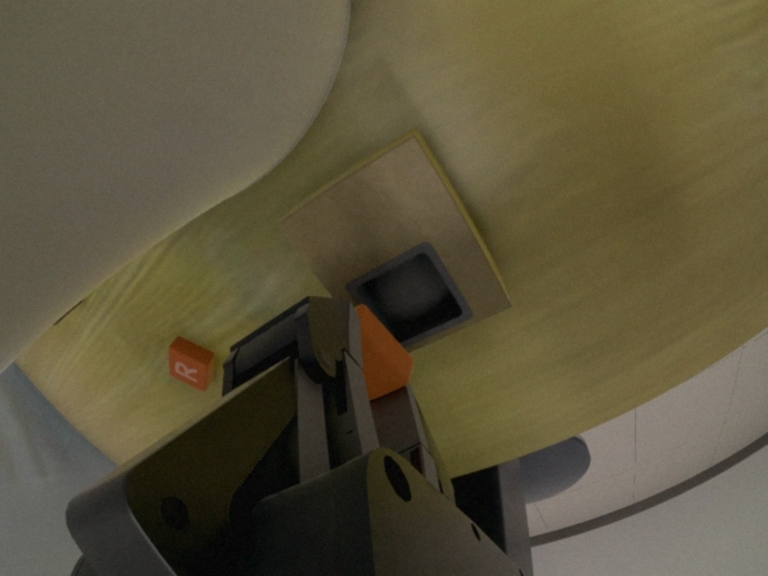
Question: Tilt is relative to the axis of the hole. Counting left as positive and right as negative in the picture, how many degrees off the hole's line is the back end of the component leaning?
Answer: 6°
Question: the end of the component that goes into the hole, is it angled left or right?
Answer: right
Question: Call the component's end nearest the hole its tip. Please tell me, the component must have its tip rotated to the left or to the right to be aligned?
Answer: To the left.
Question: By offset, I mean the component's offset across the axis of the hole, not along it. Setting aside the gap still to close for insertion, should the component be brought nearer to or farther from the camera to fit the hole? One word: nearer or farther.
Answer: nearer
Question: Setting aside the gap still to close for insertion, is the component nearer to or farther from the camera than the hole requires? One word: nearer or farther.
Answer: farther
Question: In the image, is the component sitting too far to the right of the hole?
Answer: No
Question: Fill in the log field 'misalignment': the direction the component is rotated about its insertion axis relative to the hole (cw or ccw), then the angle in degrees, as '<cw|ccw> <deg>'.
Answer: ccw 7
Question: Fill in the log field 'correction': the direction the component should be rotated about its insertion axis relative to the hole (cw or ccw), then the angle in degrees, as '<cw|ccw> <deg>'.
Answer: cw 7
